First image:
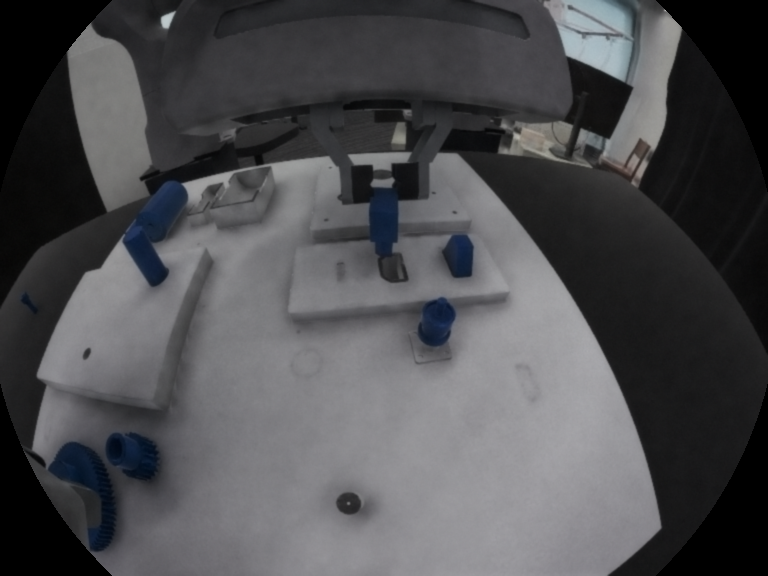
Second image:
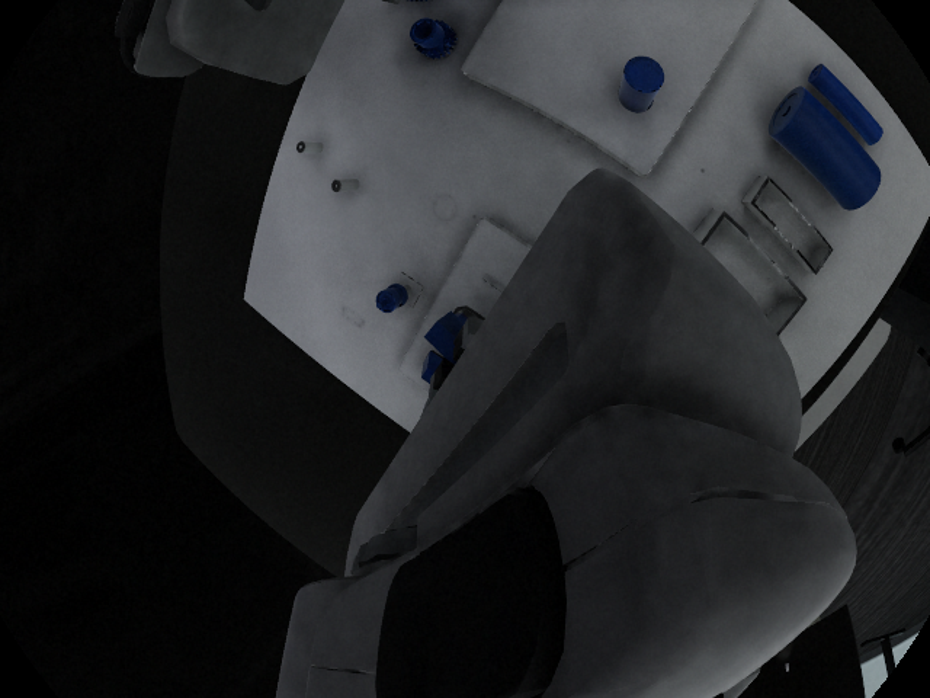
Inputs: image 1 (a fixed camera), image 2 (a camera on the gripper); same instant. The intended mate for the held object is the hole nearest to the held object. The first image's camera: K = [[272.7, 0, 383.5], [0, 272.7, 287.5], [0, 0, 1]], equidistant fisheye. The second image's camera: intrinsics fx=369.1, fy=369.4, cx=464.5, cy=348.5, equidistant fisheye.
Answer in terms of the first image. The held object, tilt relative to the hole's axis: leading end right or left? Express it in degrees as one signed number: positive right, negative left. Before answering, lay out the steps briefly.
Leading end at (383, 245)
20 mm back along its center line: (385, 212)
If it were straight, that would be at (384, 211)
The difference has a component of 0.8 px right
At about 2.2 px/mm, that's 0.8 / 2.2 = 0.4 mm
Its tail end leans asin(0.4 / 20) = 1° that way, so its leading end points left
So: -1
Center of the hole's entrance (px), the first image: (392, 266)
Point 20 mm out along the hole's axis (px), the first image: (393, 237)
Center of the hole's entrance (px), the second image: (471, 322)
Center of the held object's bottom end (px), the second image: (467, 325)
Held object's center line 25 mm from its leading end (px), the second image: (447, 343)
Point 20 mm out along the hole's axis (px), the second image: (458, 335)
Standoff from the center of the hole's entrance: 15.0 mm
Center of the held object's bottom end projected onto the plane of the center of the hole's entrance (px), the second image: (476, 316)
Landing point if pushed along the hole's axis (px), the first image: (383, 266)
